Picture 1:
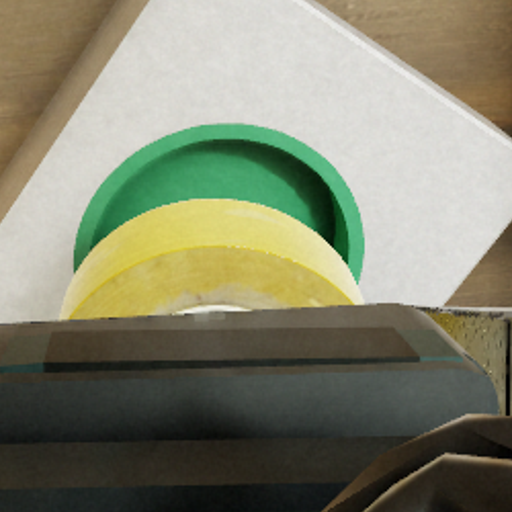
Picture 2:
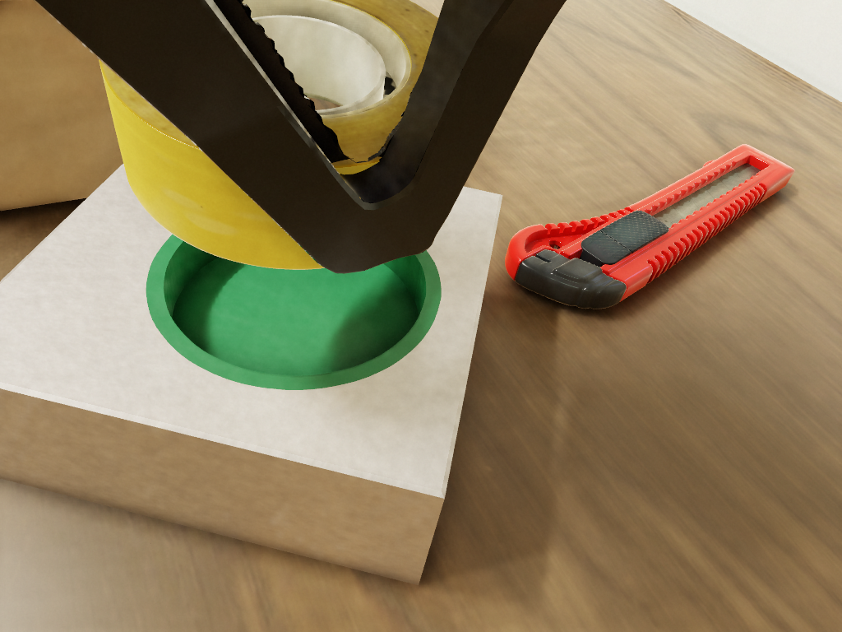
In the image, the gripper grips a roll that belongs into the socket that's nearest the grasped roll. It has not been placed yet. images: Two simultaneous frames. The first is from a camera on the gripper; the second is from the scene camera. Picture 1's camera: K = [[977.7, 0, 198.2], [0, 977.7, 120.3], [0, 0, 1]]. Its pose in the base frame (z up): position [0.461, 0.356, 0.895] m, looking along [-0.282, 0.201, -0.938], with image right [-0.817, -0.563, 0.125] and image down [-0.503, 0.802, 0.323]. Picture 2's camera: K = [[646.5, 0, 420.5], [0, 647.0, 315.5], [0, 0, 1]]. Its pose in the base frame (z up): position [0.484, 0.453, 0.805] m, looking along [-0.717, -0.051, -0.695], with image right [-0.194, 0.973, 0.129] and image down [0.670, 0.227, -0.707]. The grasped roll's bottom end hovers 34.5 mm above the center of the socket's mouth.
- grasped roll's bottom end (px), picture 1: (213, 338)
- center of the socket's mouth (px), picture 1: (221, 260)
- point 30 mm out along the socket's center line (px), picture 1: (245, 334)
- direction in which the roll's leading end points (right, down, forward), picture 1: [-0.01, -0.31, 0.95]
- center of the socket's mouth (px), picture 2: (298, 276)
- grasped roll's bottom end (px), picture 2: (295, 153)
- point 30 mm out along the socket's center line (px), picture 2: (298, 154)
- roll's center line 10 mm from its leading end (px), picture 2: (295, 102)
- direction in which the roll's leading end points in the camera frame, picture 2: [-0.16, 0.62, 0.77]
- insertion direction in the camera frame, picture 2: [-0.13, 0.71, 0.70]
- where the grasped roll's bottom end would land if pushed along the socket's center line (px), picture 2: (296, 298)
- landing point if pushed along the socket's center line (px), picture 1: (190, 251)

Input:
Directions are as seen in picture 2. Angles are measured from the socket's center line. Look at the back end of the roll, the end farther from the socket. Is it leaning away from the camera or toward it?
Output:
Toward it

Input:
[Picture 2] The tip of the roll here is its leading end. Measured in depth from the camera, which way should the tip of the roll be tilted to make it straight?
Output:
Toward the camera

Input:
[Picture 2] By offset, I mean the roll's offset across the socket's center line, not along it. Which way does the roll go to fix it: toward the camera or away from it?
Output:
Away from the camera, 7.1 mm.

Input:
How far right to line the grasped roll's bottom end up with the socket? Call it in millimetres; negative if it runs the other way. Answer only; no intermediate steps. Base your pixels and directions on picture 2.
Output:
0.6

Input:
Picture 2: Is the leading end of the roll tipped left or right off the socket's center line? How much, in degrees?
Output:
1° left
